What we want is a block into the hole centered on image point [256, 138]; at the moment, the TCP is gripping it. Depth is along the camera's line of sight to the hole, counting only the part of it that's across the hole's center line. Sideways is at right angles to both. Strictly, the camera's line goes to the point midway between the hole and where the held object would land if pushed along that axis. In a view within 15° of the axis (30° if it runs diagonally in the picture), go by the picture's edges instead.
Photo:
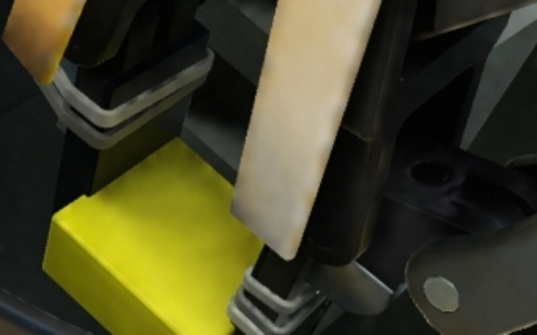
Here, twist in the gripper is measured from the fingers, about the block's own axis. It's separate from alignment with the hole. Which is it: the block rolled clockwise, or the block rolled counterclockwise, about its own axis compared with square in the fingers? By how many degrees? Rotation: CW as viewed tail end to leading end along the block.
Clockwise, 2°

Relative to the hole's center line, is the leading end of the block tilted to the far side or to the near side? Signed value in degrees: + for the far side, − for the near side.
-6

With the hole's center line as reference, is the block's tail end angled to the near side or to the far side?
Far side

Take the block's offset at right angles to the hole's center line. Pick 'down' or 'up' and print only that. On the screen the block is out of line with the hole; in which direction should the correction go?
up

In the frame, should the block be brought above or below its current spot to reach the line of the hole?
Above

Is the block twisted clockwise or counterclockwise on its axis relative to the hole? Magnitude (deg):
0°

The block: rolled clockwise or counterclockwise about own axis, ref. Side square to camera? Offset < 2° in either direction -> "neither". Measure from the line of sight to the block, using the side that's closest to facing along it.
Counterclockwise

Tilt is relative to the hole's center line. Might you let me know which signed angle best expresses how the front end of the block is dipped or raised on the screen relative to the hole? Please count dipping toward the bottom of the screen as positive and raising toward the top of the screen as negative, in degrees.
-3°

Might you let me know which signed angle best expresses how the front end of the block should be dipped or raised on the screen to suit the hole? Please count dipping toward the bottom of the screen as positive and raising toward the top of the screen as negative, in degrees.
+3°

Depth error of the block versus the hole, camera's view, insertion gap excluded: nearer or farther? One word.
nearer

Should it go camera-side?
No.
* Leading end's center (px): [234, 220]
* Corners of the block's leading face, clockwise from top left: [175, 132], [316, 257], [291, 305], [158, 186]
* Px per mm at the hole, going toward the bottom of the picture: 5.3
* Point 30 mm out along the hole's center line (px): [146, 204]
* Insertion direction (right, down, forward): [0.51, -0.42, 0.75]
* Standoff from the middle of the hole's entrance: 22.6 mm
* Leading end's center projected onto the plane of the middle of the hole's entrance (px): [310, 168]
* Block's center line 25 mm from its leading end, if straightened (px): [131, 289]
